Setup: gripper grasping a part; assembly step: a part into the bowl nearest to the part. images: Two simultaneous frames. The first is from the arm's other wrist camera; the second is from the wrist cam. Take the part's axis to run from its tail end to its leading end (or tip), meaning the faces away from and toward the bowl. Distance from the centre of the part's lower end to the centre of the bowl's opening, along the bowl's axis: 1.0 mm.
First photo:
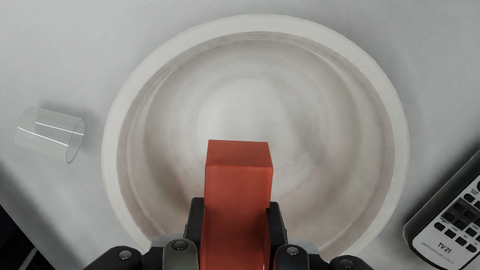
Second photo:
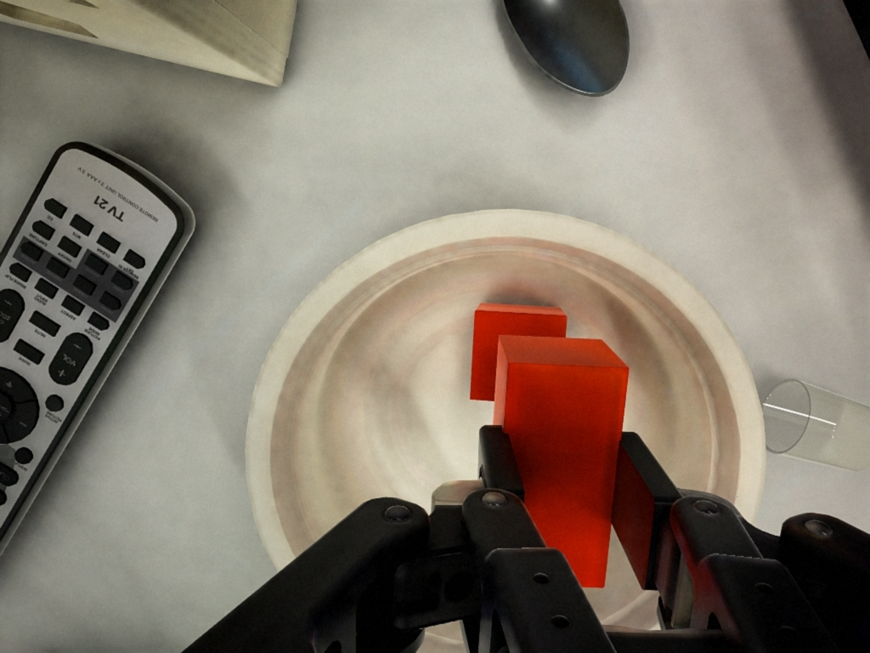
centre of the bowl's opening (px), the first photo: (257, 172)
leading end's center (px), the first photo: (234, 194)
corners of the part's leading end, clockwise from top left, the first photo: (208, 138), (268, 141), (258, 244), (204, 242)
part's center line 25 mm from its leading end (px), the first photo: (235, 221)
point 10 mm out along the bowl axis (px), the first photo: (259, 181)
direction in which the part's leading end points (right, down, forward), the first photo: [-0.02, -0.37, 0.93]
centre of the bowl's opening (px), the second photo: (501, 473)
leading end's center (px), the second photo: (541, 436)
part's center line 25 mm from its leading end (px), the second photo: (556, 473)
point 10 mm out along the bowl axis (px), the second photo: (504, 488)
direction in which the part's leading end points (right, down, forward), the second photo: [0.01, -0.22, 0.98]
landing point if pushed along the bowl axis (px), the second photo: (541, 435)
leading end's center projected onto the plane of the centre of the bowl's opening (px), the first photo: (234, 193)

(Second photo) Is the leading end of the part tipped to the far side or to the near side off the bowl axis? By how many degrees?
near side, 1 degree

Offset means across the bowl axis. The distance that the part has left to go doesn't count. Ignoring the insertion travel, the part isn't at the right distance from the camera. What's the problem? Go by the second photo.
It's too close to the camera.

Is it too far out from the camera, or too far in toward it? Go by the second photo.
Too far in toward the camera, 9 mm.

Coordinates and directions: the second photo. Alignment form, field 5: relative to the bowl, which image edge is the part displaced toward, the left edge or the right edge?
Right edge

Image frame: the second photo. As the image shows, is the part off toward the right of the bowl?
Yes

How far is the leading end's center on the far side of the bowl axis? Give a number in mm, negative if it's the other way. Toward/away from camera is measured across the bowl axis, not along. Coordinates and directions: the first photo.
11

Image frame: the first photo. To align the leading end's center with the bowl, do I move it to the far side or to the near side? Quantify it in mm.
near side, 11 mm
